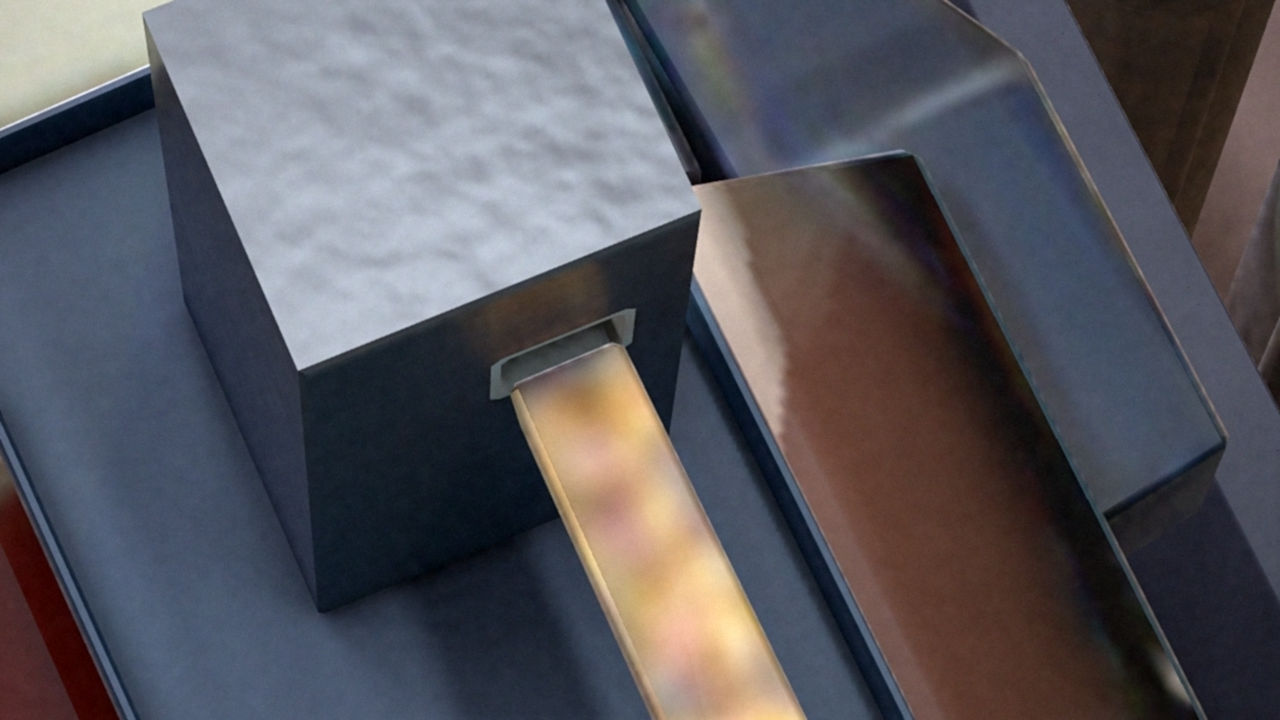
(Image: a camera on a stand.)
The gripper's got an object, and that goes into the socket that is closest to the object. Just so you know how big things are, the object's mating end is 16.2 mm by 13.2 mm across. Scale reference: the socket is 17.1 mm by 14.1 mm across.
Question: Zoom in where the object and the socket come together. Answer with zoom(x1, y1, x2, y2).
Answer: zoom(340, 110, 950, 720)
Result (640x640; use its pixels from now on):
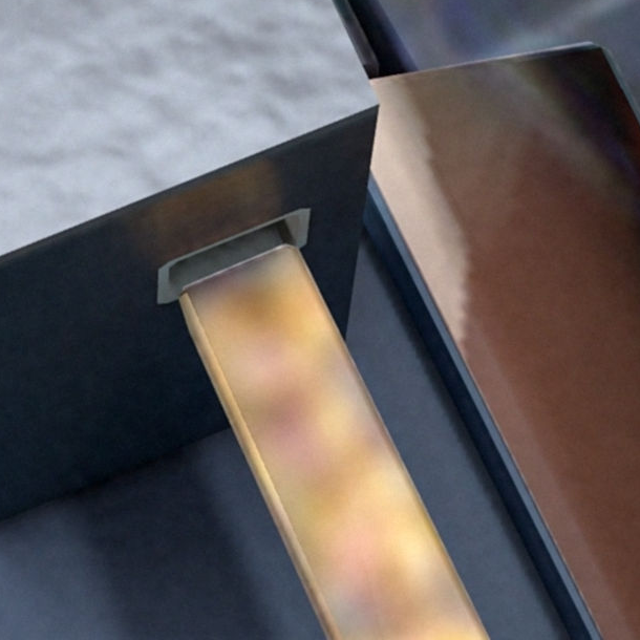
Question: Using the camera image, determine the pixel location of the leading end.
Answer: (239, 282)
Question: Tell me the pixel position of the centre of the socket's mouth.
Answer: (233, 256)
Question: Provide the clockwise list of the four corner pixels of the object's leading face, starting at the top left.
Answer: (173, 286), (292, 235), (304, 278), (187, 329)
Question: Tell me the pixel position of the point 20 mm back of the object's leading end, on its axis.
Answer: (303, 422)
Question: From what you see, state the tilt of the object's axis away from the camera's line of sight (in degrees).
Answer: 66 degrees
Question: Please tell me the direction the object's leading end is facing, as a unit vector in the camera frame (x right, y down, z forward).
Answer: [-0.39, -0.83, 0.40]
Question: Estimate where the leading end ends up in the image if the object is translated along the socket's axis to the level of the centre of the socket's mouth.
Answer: (228, 257)
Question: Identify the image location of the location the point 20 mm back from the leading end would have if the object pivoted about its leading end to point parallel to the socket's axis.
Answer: (306, 429)
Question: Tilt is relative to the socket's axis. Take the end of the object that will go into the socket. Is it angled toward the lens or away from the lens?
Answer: Away from the lens
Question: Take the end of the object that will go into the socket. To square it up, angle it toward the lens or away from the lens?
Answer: Toward the lens
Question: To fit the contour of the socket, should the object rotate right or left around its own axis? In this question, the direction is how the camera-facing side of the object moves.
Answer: right
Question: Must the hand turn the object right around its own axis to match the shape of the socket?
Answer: yes
